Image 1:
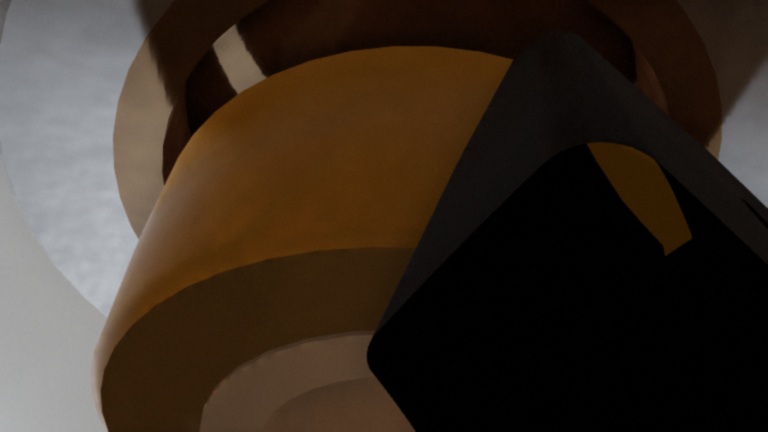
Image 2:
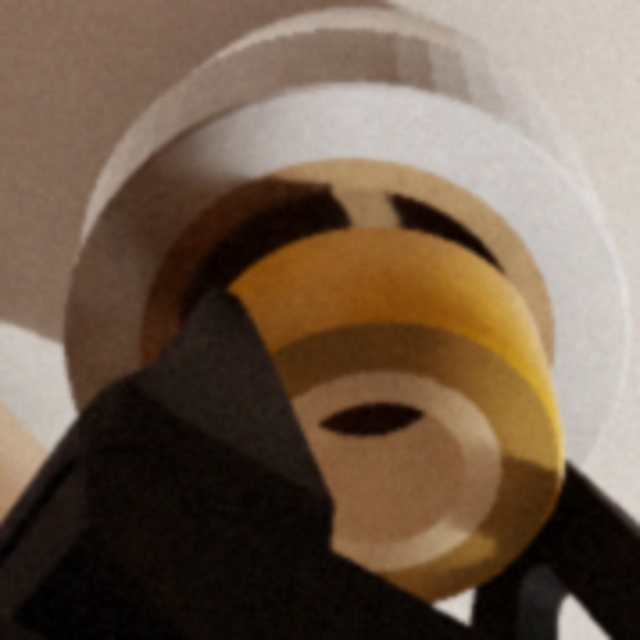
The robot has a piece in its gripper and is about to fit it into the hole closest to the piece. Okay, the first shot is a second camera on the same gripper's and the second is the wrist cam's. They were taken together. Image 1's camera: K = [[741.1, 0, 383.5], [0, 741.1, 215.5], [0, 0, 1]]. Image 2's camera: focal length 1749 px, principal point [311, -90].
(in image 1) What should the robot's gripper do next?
Swing the piece's tail end 6 degrees right, pivoting on its leading end. Move the piece 2.1 mm to the near side. Then guide it straight in.
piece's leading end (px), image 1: [418, 259]
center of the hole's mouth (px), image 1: [416, 198]
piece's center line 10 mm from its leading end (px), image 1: [413, 356]
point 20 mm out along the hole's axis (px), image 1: [432, 390]
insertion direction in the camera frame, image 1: [-0.02, -0.68, 0.73]
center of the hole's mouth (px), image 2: [347, 348]
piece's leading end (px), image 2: [366, 371]
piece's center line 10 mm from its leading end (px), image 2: [372, 424]
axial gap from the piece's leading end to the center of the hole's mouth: 5.5 mm
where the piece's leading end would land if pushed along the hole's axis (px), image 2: [365, 347]
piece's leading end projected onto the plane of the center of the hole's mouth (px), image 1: [415, 216]
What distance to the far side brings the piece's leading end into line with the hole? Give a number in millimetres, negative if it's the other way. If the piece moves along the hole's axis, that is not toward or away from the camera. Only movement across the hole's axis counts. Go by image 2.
0.0
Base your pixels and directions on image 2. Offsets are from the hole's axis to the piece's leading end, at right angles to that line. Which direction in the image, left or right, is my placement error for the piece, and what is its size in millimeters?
Right, 2.2 mm
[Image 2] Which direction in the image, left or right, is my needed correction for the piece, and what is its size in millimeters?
Left, 2.2 mm
